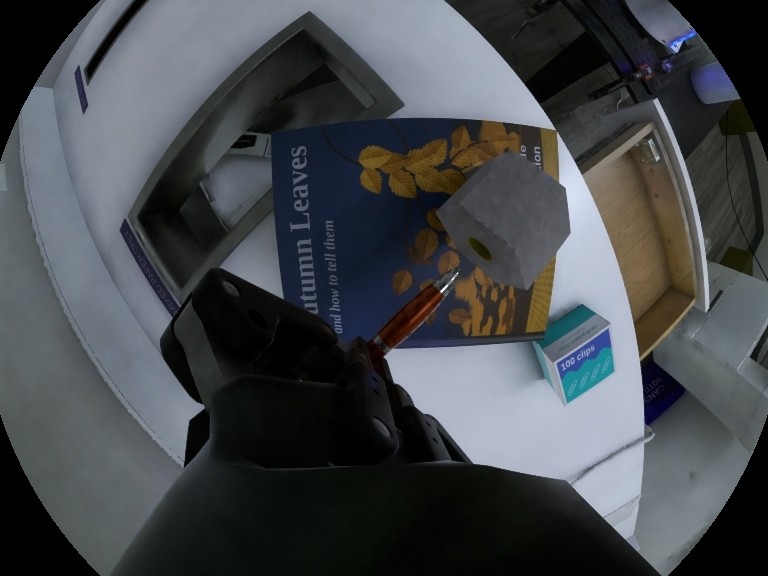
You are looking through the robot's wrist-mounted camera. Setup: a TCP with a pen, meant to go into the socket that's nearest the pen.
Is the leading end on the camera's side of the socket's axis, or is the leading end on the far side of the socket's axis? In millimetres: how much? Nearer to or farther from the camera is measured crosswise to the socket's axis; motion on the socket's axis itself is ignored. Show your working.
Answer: Leading end at [459, 269], socket at [480, 249]
Gap along the axis ≈ 13.7 mm
Pushed straight in, it lands at [476, 250]
Its miss has a component of 3.4 px away from the camera
Scale that way ≈ 0.63 px/mm
Offset = 3.4 / 0.63 = 5.4 mm
So: Far side, 5.4 mm

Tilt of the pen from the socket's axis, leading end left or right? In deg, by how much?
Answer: Right, 2 deg

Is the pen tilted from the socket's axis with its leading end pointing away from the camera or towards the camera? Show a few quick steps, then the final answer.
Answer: If it were straight, the pen would be seen about 76° from end-on
It's seen about 84° from end-on
Its rear end leans 84 - 76 = 8° away from the camera, so its leading end points towards the camera
So: Towards

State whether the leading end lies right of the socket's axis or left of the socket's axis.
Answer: Left

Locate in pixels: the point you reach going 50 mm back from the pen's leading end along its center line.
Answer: [389, 336]

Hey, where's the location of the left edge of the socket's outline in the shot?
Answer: [468, 238]

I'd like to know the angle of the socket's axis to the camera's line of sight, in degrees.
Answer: 70 deg

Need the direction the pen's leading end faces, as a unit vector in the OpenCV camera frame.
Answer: [0.70, -0.70, -0.14]

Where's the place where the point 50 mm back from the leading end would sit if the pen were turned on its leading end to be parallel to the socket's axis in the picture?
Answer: [390, 340]

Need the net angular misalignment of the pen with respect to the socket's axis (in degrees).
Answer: 8 deg
